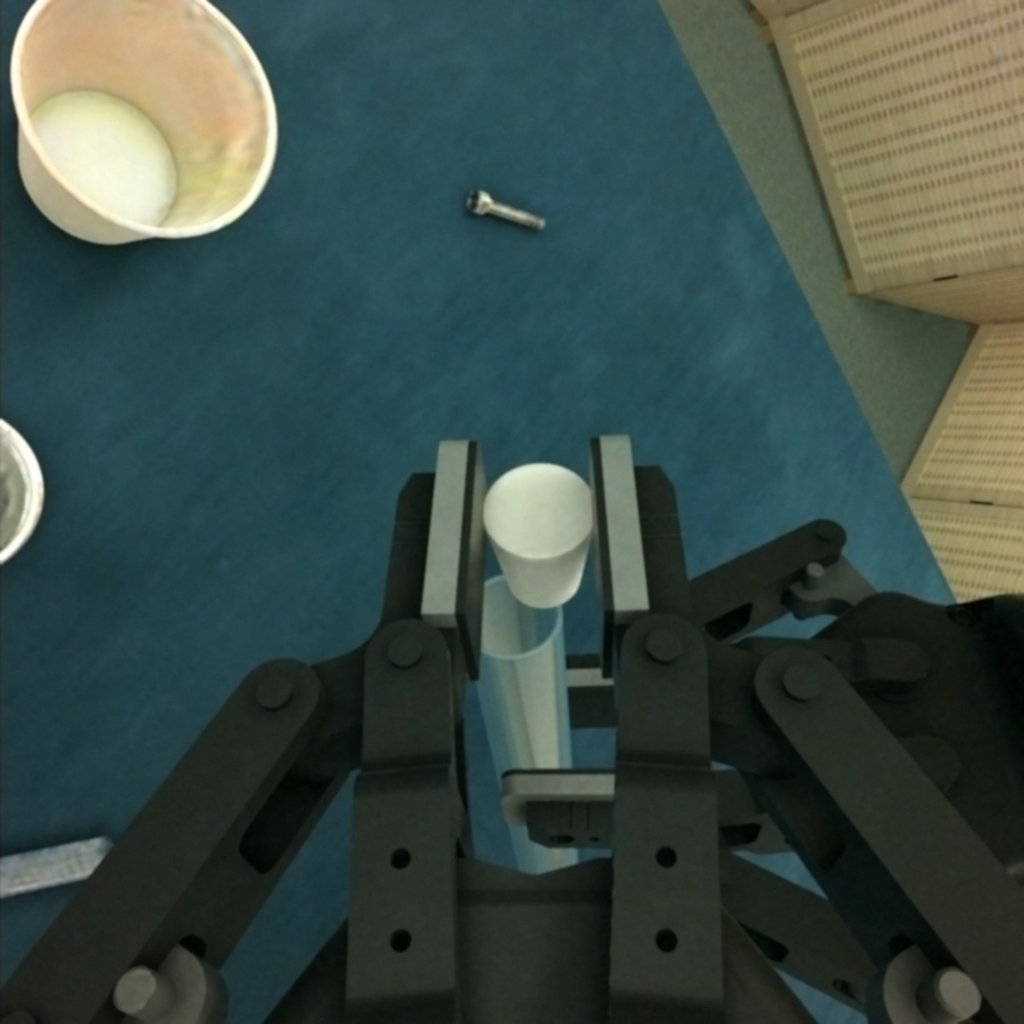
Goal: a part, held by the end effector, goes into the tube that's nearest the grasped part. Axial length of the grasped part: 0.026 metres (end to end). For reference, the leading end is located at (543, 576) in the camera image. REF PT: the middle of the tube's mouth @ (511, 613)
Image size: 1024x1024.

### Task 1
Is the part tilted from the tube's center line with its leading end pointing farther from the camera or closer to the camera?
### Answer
farther
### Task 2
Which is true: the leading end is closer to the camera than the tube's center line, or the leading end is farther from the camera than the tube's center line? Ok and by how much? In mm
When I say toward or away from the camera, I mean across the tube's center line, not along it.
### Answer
farther, 5 mm
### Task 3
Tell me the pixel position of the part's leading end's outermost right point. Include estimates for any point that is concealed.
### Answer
(580, 572)
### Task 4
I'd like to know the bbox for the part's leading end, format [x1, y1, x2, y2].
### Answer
[506, 544, 581, 610]
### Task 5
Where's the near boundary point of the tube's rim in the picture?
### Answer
(515, 652)
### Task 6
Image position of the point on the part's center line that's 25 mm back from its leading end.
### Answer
(539, 512)
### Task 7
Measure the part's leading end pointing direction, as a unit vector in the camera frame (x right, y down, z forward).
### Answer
[0.06, 0.53, 0.84]
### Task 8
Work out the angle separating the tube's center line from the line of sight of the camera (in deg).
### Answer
33°
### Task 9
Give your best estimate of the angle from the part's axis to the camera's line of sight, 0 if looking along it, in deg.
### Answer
28°
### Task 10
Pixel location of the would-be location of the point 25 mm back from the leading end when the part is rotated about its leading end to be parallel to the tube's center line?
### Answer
(536, 499)
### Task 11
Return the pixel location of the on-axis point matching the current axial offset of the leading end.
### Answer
(509, 599)
